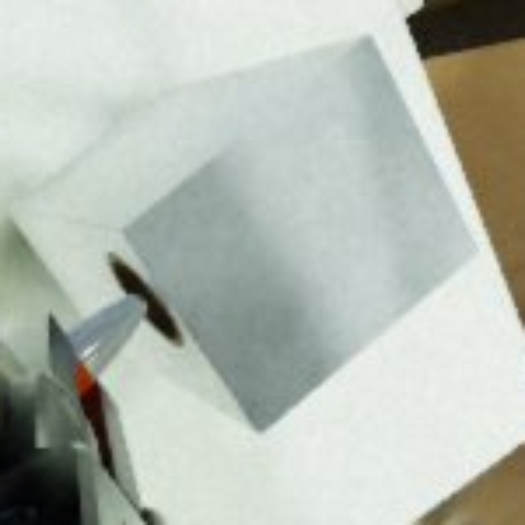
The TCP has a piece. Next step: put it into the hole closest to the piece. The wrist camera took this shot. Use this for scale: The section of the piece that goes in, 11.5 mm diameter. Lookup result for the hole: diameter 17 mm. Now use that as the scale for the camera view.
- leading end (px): (139, 302)
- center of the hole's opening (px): (144, 300)
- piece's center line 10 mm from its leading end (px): (97, 340)
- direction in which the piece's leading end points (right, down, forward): [0.72, -0.65, 0.25]
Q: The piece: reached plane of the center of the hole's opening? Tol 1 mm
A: yes
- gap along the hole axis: 0.9 mm
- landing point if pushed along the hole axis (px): (143, 299)
